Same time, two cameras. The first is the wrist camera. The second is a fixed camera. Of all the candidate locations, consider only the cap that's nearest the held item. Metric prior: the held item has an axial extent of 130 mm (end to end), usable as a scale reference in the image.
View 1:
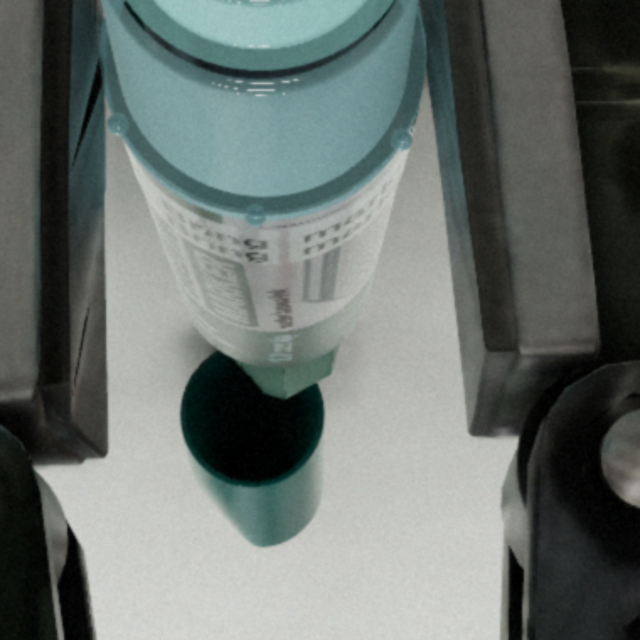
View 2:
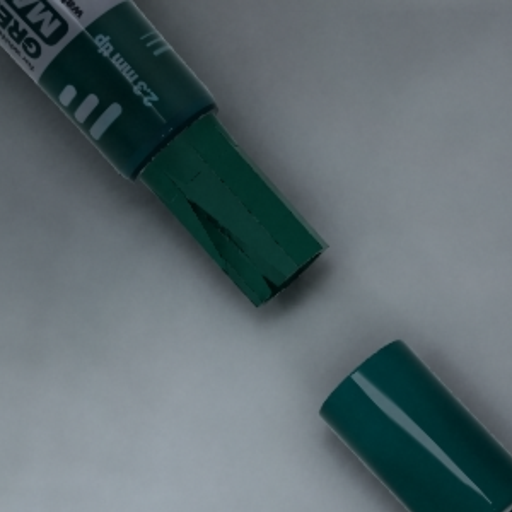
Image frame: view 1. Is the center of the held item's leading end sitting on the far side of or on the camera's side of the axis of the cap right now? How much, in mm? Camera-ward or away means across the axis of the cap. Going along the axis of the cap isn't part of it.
far side, 3.0 mm
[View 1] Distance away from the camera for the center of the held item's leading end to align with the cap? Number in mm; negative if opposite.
-3.0
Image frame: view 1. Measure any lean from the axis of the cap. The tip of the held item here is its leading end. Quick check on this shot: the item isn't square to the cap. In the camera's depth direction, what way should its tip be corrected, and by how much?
Toward the camera, 8.6°
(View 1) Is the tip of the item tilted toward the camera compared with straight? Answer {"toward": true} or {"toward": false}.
{"toward": false}
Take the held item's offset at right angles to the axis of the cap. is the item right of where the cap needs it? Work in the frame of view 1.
yes
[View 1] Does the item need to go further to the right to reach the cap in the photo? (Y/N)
N
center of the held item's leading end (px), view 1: [277, 330]
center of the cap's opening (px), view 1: [253, 412]
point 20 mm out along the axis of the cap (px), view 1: [248, 358]
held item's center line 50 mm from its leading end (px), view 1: [272, 223]
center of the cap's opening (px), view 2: [361, 377]
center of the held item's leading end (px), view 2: [293, 277]
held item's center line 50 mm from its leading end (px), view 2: [89, 48]
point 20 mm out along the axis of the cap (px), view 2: [277, 287]
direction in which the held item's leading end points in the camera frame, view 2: [0.65, 0.75, -0.10]
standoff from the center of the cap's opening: 20.3 mm
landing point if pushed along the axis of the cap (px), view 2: [377, 367]
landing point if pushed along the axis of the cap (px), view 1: [280, 387]
